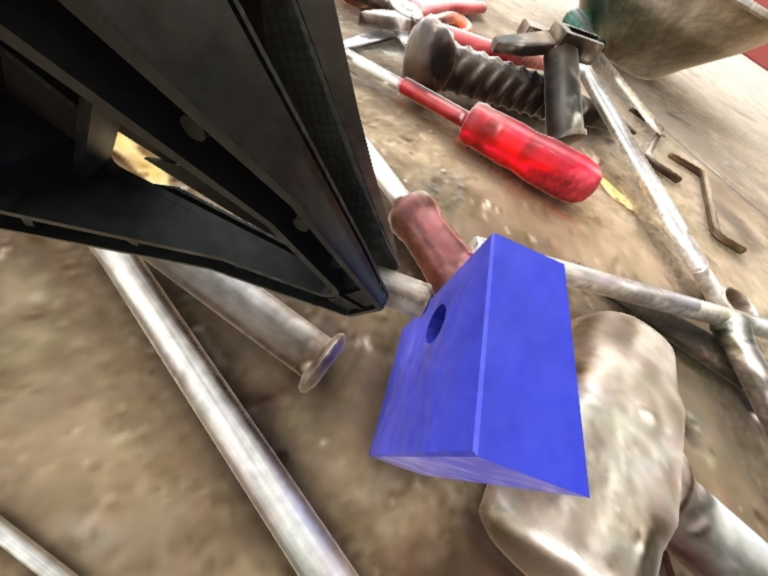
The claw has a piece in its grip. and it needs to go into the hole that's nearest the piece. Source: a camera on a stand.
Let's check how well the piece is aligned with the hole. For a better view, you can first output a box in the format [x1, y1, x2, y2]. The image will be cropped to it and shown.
[370, 250, 480, 360]
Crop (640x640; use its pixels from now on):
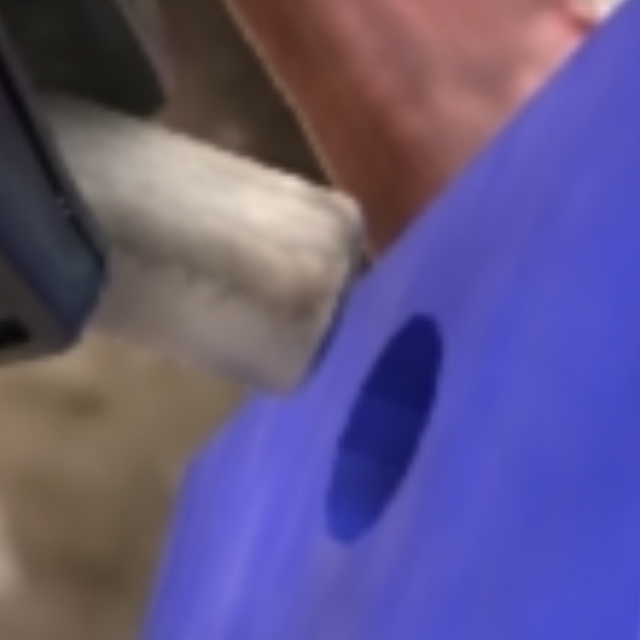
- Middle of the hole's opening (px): (381, 428)
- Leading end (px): (326, 304)
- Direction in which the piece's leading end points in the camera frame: [0.94, 0.34, 0.05]
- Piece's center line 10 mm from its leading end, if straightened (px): (127, 221)
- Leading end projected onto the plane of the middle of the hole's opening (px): (430, 347)

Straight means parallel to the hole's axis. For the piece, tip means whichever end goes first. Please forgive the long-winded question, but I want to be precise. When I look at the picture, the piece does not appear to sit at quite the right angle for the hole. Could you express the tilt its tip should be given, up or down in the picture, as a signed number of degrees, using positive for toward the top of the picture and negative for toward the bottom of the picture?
-2°

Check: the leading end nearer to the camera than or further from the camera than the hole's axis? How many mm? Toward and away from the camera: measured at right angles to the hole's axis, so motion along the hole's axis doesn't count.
Nearer, 2 mm

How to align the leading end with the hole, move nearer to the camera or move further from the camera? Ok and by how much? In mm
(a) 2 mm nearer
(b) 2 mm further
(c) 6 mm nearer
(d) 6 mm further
b

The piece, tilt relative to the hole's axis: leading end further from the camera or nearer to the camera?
Nearer

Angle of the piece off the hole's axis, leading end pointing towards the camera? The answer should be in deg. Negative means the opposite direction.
3
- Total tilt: 3 degrees
